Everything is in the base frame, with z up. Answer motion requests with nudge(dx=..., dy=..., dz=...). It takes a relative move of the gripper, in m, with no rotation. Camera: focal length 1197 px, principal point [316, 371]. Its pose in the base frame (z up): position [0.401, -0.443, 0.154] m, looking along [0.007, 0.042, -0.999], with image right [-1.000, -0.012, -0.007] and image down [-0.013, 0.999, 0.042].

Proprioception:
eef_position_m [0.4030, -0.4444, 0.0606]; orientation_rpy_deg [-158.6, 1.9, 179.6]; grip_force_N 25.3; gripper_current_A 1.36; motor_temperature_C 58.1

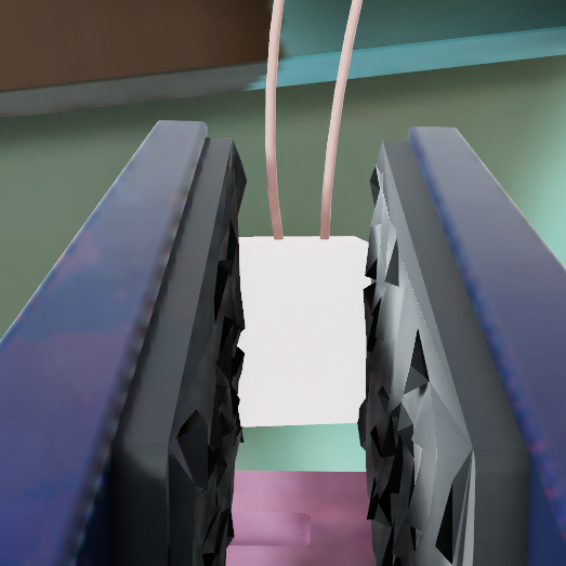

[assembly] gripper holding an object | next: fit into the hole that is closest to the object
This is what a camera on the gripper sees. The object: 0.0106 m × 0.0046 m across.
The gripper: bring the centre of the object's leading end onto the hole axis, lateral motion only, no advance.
nudge(dx=0.0046, dy=0.0000, dz=-0.0001)
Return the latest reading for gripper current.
1.36 A
